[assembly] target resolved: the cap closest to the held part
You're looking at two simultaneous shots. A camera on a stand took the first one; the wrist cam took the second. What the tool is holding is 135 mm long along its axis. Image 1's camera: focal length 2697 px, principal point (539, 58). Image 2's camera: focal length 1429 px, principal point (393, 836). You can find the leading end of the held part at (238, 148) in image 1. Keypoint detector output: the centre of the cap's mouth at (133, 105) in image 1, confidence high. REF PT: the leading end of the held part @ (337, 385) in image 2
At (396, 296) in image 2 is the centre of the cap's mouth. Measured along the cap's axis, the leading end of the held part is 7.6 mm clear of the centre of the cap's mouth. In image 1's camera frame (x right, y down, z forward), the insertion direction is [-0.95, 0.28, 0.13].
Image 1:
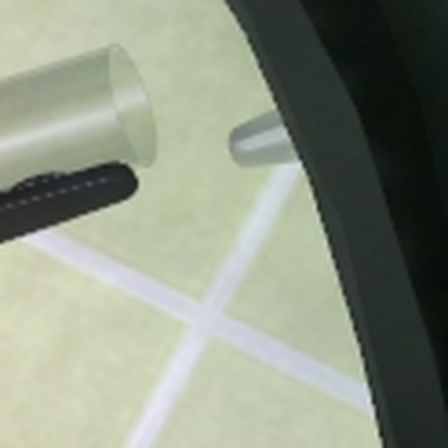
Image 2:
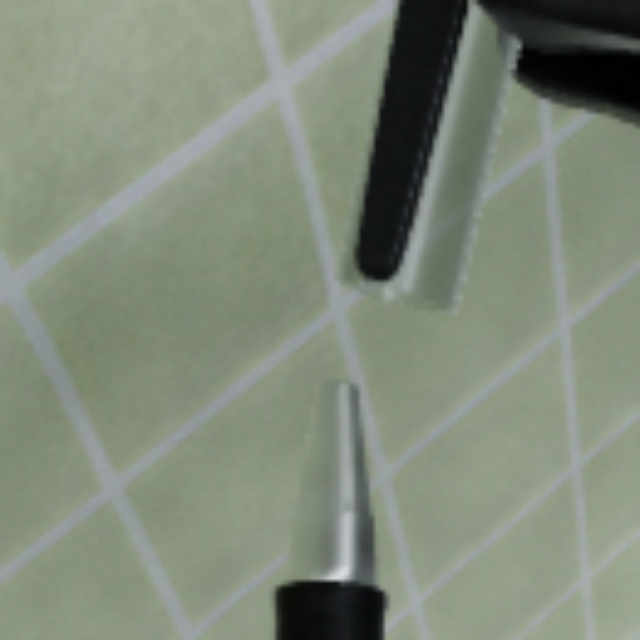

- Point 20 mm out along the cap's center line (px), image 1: (382, 30)
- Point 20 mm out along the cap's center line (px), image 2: (337, 553)
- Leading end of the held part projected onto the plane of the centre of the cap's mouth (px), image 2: (360, 279)
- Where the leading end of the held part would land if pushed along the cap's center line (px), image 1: (142, 176)
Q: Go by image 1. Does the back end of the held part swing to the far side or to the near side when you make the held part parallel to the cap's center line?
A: Far side
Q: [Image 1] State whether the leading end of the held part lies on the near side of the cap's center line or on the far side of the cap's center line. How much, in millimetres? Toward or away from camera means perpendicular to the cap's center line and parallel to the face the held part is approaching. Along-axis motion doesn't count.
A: 3.1 mm to the near side
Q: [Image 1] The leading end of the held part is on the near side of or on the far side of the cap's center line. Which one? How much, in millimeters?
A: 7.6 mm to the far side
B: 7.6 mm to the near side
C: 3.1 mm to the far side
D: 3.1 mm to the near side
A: D
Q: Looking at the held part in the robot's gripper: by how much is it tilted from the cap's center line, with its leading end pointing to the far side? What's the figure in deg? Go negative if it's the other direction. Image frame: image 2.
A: +16
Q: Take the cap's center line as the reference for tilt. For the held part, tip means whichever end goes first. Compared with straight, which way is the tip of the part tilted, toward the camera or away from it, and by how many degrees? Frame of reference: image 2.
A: Away from the camera, 16°
